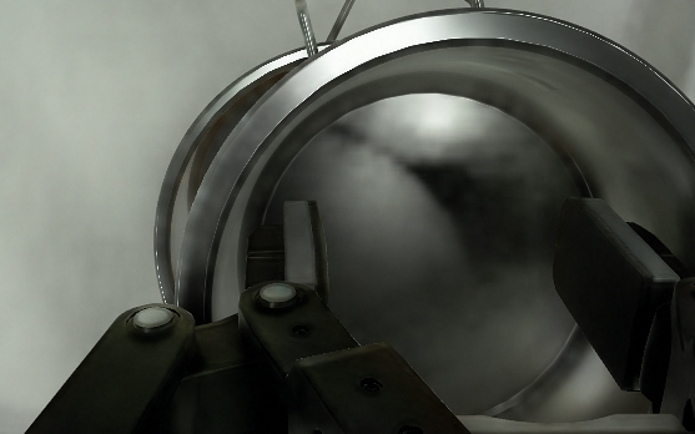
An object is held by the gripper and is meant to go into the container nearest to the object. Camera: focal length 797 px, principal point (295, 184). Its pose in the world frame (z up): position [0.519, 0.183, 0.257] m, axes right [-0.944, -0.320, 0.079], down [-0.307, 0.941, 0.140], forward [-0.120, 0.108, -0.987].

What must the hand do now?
Tilt the object's rear end 3° to the right and 3° toward the bottom of the picture, pivoting on its leading end. Move the object 13.5 mm to the left and 1.6 mm toward the top of the picture. Then push it straight in.

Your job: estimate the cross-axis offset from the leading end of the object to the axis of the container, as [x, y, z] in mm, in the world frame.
[13.3, 2.9, 0.0]

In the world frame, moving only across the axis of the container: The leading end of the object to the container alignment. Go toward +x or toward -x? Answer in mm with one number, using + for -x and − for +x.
-13.3

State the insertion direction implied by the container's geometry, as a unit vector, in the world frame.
[0.00, 0.00, -1.00]

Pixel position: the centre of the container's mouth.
(358, 244)

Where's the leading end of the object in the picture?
(424, 259)

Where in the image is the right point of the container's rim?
(541, 241)

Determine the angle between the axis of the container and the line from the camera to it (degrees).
15

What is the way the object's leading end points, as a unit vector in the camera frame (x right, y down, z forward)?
[-0.02, -0.09, 1.00]

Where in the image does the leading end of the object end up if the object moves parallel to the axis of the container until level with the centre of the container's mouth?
(414, 250)

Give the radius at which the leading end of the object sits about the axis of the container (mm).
13.6
